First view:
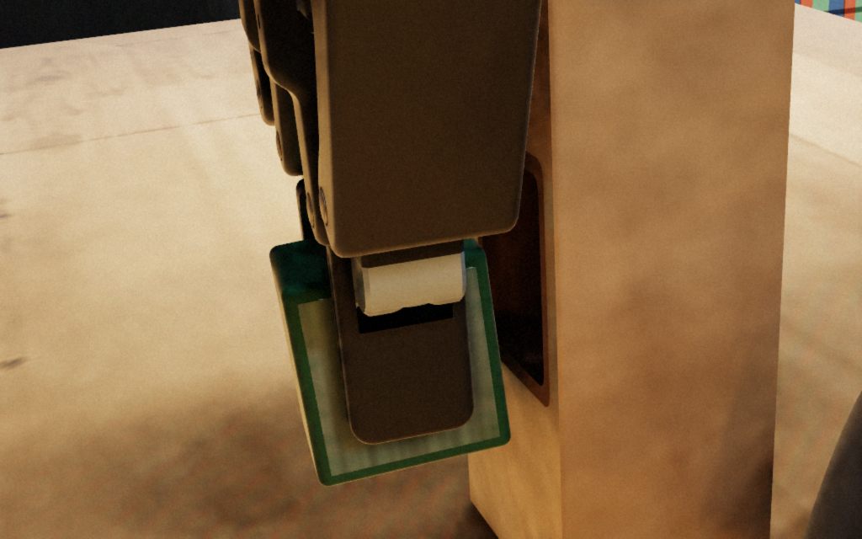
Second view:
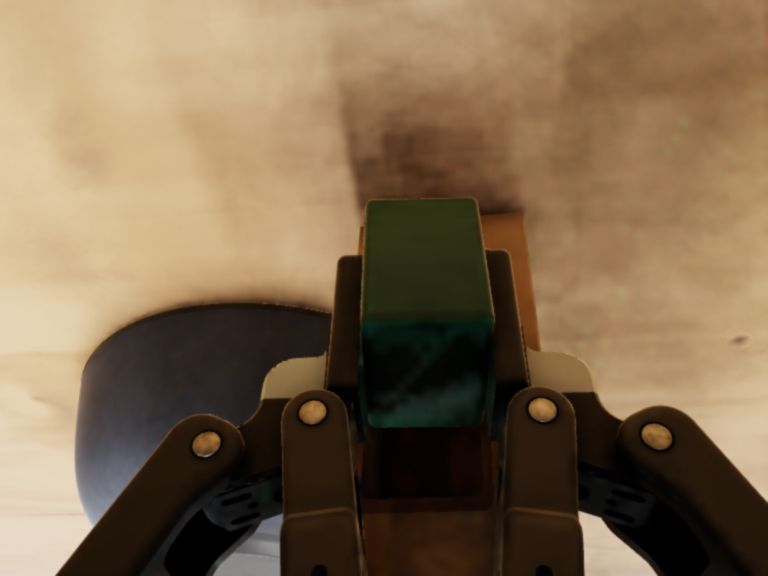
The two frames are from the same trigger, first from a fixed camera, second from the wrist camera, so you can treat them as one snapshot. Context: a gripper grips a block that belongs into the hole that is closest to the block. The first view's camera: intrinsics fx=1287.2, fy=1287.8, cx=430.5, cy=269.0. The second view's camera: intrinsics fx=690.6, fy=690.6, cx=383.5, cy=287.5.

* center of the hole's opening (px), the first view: (510, 260)
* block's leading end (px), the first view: (483, 324)
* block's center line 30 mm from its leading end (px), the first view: (325, 359)
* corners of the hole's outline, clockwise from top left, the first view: (477, 136), (537, 177), (544, 390), (486, 331)
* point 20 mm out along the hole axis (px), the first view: (407, 281)
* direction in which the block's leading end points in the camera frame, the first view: [0.97, -0.21, 0.14]
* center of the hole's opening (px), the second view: (421, 417)
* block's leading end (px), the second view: (422, 362)
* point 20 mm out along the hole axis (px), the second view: (410, 369)
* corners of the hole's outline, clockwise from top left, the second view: (370, 352), (476, 345), (483, 495), (359, 499)
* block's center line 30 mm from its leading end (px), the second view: (424, 272)
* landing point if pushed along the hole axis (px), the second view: (425, 375)
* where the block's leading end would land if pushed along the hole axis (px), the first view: (510, 318)
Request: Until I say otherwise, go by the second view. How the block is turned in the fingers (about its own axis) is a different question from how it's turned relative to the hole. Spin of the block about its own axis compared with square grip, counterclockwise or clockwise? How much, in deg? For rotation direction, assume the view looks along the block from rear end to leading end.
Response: counterclockwise, 1°
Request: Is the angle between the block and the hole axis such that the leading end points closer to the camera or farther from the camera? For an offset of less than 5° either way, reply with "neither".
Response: neither
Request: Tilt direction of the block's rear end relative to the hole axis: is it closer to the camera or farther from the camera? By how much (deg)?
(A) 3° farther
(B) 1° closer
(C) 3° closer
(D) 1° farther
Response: A
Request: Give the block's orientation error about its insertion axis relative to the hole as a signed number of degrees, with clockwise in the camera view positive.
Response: -3°
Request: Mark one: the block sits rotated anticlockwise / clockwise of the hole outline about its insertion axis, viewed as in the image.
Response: anticlockwise
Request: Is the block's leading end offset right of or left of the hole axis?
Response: right
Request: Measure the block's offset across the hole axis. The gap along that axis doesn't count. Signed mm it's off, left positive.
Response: -3.2 mm
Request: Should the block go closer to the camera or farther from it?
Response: Closer
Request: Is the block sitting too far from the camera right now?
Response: Yes
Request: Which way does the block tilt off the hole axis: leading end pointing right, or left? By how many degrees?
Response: left, 8°
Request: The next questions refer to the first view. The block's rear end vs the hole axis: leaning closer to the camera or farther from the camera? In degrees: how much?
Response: farther, 9°
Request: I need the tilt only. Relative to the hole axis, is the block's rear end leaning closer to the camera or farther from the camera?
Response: farther
